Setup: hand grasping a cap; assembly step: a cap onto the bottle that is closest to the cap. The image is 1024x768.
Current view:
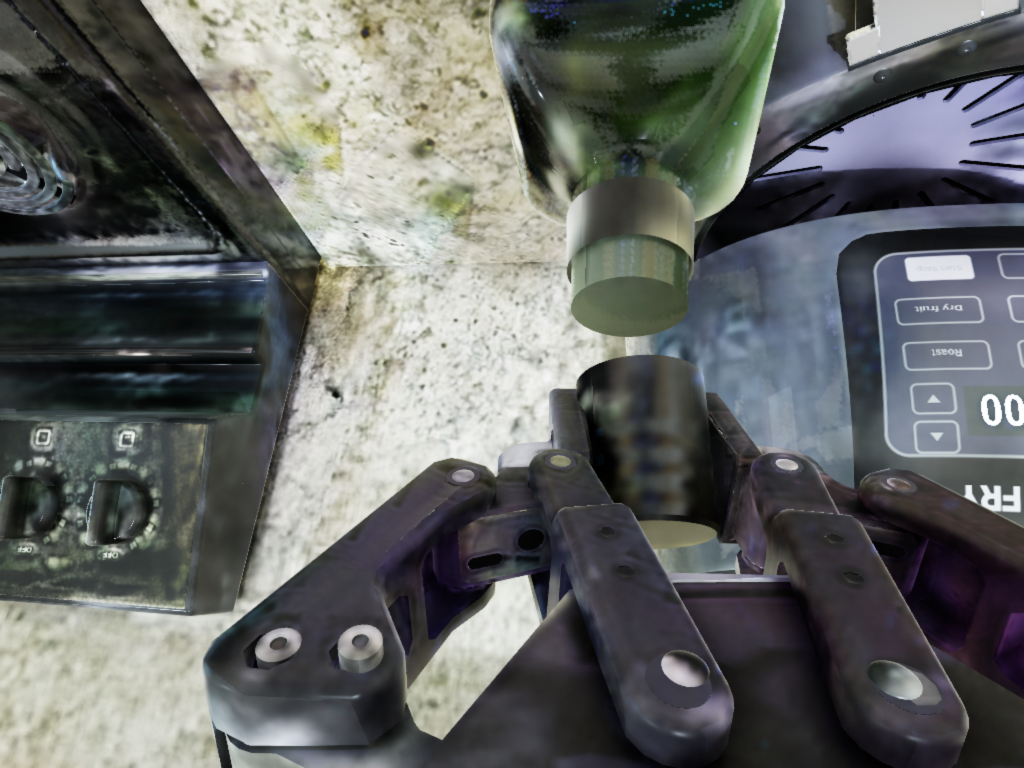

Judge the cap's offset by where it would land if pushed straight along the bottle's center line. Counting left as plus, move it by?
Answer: 2.5 mm
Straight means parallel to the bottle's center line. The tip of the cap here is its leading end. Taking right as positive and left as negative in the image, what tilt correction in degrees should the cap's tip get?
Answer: 4°
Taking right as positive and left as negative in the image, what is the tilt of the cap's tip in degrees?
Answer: -4°
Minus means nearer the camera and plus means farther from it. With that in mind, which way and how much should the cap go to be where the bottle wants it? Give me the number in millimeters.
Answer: -12.9 mm
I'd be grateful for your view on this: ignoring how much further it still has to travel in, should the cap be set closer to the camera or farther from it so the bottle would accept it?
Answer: closer
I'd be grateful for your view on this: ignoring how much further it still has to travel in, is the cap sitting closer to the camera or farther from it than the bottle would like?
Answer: farther
